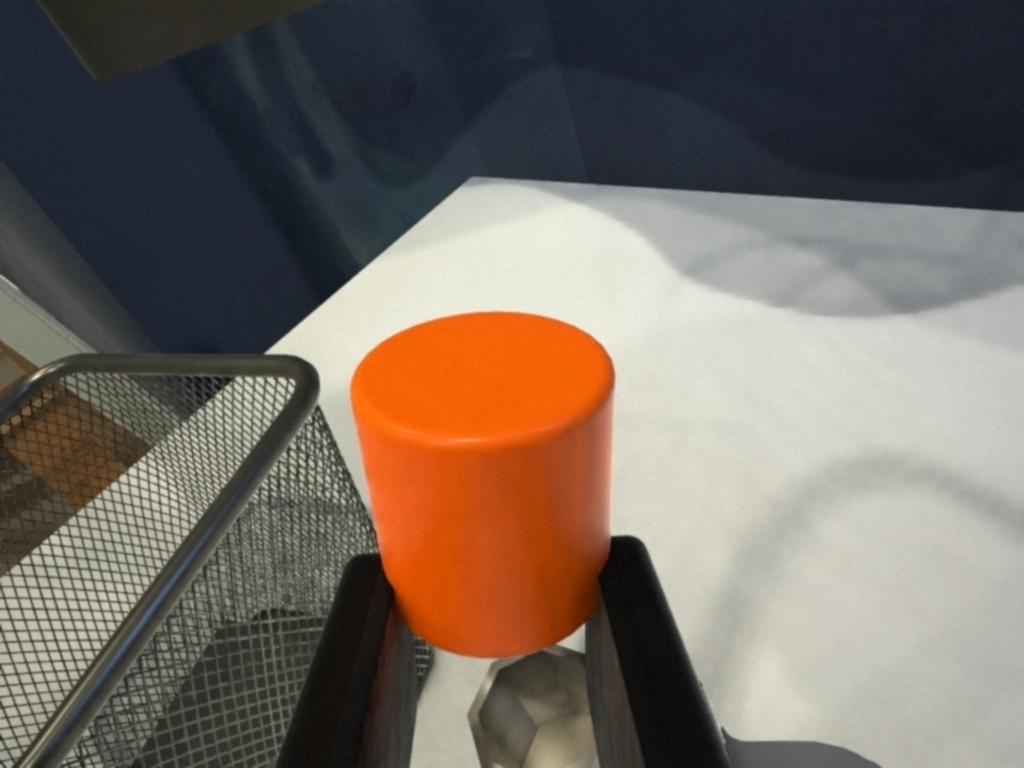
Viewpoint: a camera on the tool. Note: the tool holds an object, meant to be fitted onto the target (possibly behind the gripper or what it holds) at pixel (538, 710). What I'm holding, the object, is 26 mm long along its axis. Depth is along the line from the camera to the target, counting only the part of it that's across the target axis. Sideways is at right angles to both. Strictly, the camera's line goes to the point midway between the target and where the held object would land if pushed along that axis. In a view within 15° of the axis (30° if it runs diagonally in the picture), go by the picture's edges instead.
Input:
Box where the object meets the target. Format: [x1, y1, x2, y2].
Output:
[210, 188, 790, 768]
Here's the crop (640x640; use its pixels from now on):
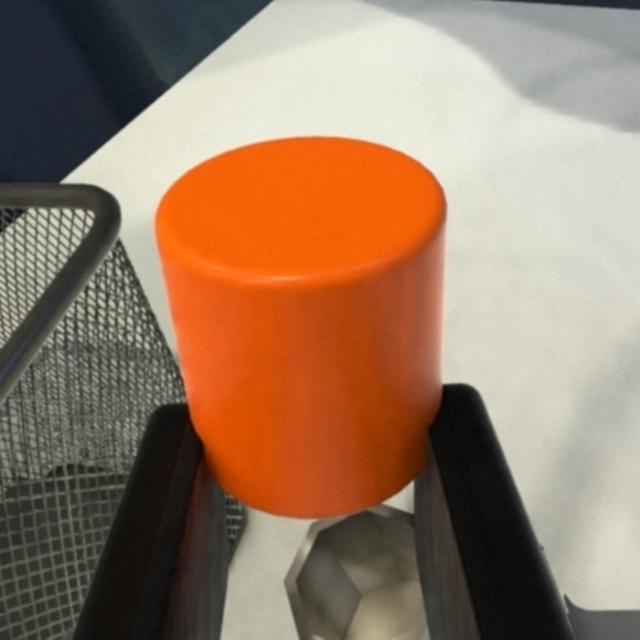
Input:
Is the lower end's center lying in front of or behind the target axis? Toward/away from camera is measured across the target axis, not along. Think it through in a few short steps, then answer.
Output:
Lower end at [318, 422], target at [362, 577]
Gap along the axis ≈ 23.6 mm
Pushed straight on, it lands at [378, 528]
Its miss has a component of 30.9 px away from the viewer
Scale that way ≈ 8.03 px/mm
Offset = 30.9 / 8.03 = 3.8 mm
Answer: Behind
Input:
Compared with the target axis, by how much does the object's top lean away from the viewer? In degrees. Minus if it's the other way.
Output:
4
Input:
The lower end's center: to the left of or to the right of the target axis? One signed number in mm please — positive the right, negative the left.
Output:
4.5
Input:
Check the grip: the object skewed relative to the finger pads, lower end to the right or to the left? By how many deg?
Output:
Right, 1°
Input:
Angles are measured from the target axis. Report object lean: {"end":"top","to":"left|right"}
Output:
{"end":"top","to":"right"}
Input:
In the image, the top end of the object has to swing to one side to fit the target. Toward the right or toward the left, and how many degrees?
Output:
Toward the left, 18°
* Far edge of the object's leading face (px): [271, 353]
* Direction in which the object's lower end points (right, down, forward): [0.05, 0.86, 0.51]
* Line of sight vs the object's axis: 44°
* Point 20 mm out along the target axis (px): [308, 494]
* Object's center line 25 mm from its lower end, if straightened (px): [223, 254]
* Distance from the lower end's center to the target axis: 5.9 mm
